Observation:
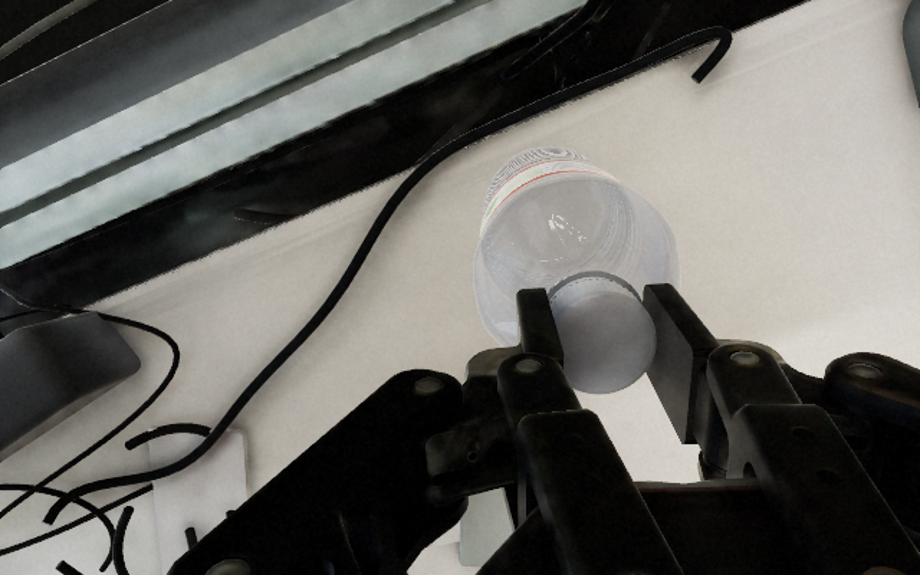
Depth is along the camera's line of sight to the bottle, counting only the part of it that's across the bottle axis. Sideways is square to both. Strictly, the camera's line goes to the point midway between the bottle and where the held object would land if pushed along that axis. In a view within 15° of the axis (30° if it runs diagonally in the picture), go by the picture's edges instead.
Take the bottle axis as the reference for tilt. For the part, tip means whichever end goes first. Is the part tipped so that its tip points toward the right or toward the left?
Its tip points toward the left.
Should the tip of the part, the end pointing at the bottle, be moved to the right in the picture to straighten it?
Yes
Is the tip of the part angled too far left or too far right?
Too far left
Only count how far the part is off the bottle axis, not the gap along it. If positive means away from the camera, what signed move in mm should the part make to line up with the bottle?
+1.9 mm
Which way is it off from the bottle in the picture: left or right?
Left
